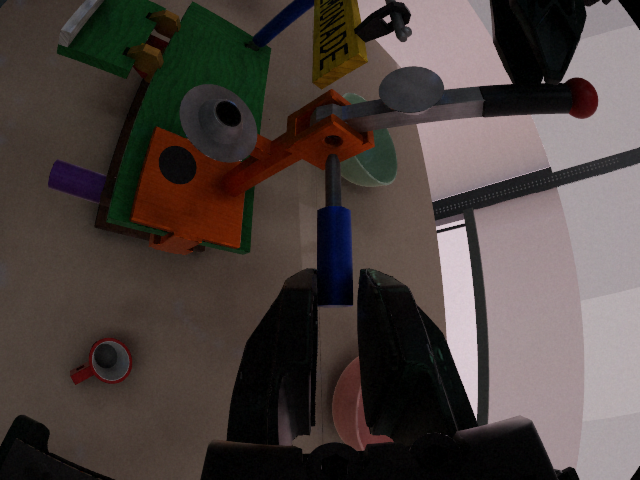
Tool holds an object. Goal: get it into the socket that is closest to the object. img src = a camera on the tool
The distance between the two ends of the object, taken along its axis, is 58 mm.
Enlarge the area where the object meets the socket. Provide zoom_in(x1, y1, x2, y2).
zoom_in(270, 100, 380, 210)
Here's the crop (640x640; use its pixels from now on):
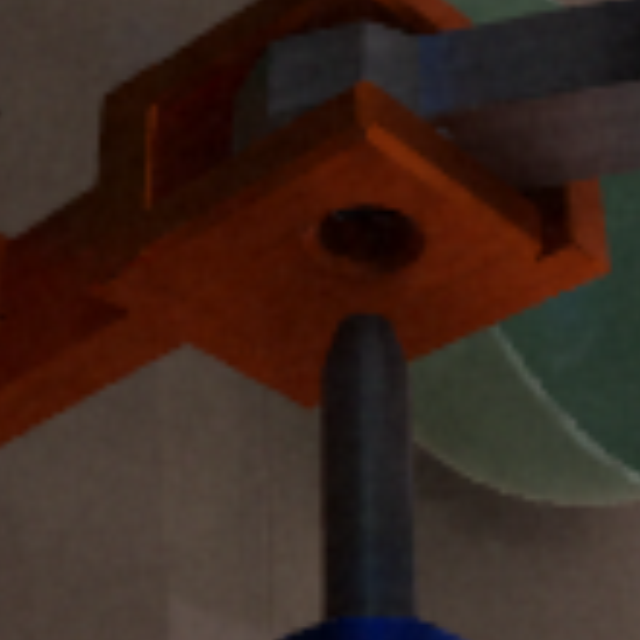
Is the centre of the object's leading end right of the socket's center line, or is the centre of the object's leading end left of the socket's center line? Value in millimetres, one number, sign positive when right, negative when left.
-0.2
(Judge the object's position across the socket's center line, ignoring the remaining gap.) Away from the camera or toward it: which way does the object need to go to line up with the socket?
toward
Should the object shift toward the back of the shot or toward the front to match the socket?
Toward the front
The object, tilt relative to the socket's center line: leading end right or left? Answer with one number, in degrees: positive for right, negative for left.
0
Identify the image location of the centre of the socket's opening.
[365, 240]
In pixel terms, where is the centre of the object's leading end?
[364, 323]
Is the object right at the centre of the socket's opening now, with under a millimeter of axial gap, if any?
no
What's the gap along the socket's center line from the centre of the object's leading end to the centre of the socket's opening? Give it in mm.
3.7 mm
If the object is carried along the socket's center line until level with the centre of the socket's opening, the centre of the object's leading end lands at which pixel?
[363, 279]
